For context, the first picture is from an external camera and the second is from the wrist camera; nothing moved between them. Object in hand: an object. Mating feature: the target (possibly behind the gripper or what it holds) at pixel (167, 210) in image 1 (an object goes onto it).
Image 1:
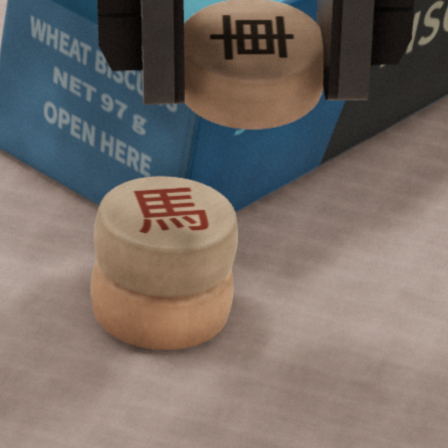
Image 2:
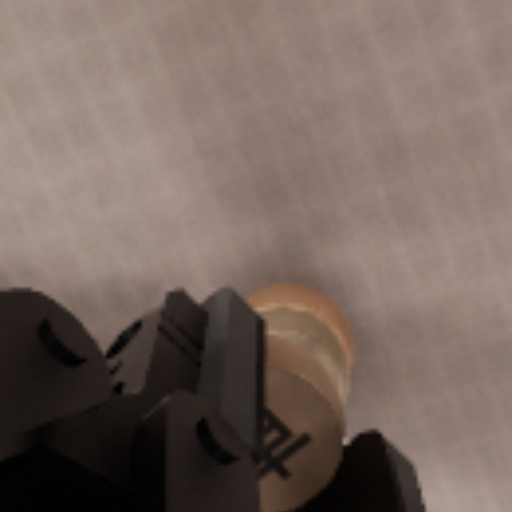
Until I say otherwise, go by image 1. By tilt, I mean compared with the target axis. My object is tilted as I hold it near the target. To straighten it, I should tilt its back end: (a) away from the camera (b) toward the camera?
a

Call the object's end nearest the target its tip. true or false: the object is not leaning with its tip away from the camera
false

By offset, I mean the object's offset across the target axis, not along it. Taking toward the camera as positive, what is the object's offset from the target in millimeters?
8.9 mm

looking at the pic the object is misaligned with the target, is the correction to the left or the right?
to the left

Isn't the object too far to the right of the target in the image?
Yes
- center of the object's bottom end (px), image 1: [250, 88]
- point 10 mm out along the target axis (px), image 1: [171, 161]
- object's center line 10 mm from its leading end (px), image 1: [251, 39]
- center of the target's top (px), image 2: [277, 391]
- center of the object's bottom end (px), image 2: [254, 405]
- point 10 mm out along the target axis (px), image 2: [271, 420]
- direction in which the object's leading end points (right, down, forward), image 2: [0.05, -0.33, 0.94]
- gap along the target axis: 31.0 mm
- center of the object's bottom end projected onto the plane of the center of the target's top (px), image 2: [276, 315]
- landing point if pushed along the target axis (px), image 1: [235, 244]

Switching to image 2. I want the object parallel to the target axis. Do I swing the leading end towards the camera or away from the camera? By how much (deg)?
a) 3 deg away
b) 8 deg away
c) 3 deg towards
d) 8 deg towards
c

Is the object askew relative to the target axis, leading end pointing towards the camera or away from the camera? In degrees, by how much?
away, 3 deg
